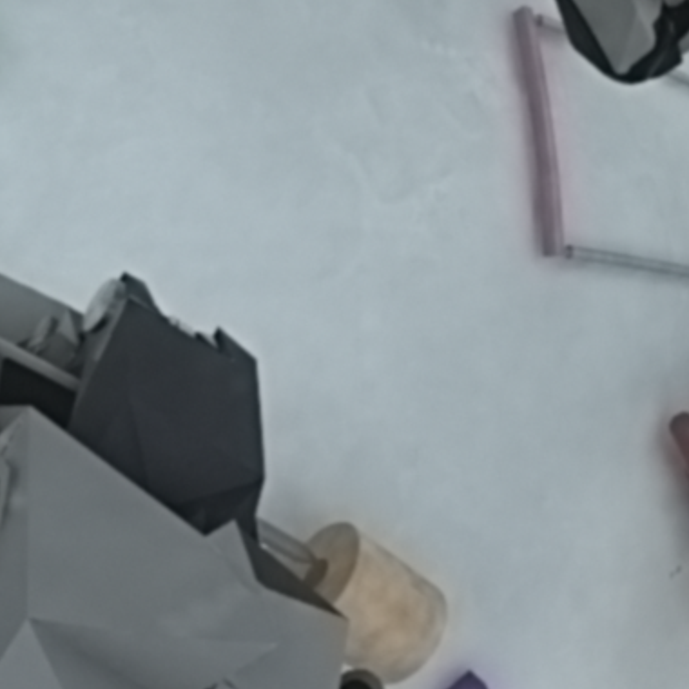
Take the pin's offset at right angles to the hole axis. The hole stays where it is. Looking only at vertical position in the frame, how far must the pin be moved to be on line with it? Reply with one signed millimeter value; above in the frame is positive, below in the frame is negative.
-3 mm
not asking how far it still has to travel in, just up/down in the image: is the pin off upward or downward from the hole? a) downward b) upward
b
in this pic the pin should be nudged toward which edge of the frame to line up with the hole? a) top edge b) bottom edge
b
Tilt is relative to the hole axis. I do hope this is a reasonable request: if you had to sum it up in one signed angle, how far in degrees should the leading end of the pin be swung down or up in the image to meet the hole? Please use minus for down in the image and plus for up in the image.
-3°
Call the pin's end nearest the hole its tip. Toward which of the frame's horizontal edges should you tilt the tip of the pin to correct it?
Toward the bottom edge
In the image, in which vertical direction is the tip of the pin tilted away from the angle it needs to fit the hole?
Up
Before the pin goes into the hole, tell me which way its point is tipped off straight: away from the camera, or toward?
Away
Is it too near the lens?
Yes
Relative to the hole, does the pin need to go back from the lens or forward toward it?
Back from the lens, 2 mm.
